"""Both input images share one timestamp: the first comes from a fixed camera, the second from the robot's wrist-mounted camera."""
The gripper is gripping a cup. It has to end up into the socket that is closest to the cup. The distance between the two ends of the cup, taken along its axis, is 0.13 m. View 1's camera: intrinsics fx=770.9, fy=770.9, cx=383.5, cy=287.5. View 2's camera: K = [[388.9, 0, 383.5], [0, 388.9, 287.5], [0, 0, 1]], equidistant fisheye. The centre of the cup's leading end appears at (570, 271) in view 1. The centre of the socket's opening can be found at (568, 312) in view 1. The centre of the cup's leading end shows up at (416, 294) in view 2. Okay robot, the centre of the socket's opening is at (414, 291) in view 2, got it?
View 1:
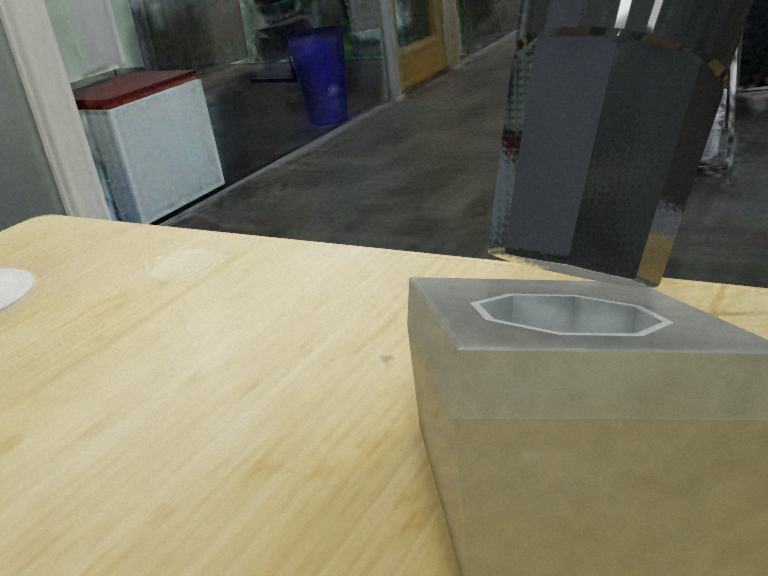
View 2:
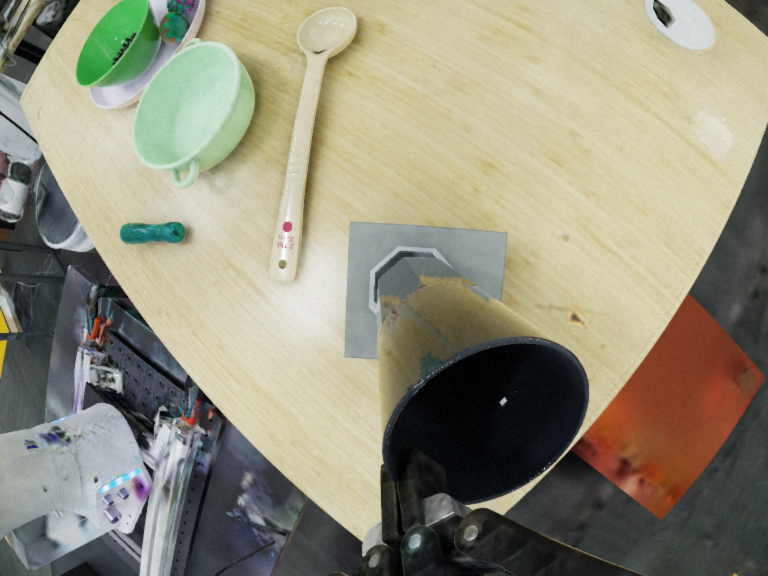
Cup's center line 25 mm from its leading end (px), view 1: (587, 193)
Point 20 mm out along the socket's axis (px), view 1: (573, 250)
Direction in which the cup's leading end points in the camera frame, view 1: [-0.22, 0.98, 0.01]
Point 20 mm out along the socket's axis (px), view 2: (416, 297)
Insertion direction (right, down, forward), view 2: [0.00, -0.16, 0.99]
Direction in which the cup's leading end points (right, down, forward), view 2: [-0.14, -0.36, 0.92]
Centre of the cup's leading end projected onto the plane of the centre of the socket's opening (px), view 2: (415, 291)
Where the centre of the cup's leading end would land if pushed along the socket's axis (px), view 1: (566, 312)
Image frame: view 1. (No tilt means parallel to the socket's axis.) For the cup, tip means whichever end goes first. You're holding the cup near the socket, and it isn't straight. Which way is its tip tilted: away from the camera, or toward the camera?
toward
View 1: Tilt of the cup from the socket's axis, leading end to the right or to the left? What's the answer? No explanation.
Left
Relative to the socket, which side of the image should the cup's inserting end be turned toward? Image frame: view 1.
Right
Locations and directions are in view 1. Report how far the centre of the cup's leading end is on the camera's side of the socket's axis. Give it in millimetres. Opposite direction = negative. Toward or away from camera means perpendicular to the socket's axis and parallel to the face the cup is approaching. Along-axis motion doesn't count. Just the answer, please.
-0.3
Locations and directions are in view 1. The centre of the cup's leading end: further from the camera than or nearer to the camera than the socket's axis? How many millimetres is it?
0.3 mm further
